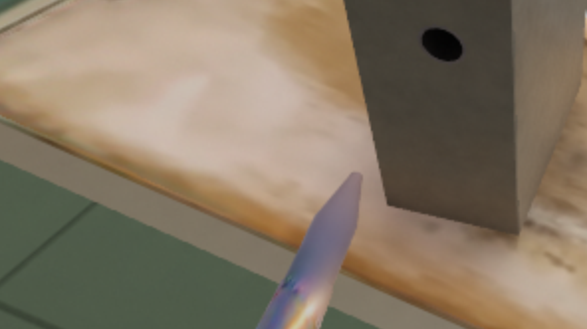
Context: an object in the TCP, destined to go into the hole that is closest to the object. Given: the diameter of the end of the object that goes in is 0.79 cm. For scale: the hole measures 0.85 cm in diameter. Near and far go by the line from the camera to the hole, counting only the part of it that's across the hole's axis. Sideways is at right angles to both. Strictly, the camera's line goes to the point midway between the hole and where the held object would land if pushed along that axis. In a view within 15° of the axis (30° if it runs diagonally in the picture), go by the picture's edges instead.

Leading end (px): (356, 175)
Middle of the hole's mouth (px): (442, 45)
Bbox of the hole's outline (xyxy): [421, 28, 462, 61]
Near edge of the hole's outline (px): (450, 32)
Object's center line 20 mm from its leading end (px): (311, 278)
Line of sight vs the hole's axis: 49 degrees
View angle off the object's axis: 51 degrees
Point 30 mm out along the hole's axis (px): (361, 162)
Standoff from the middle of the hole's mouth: 28 mm
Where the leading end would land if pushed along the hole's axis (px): (430, 67)
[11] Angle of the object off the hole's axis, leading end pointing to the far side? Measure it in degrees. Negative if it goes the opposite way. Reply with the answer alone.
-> 10
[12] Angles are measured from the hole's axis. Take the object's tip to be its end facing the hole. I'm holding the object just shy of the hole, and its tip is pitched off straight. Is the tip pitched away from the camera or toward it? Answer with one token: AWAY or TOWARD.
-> AWAY
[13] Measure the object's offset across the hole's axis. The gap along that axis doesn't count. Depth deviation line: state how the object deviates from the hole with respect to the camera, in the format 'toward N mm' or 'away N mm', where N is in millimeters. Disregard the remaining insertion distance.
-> away 8 mm
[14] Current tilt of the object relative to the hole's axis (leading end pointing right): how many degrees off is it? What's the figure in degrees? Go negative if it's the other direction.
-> -9
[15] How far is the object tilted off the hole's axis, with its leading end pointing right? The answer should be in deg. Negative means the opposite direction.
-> -9
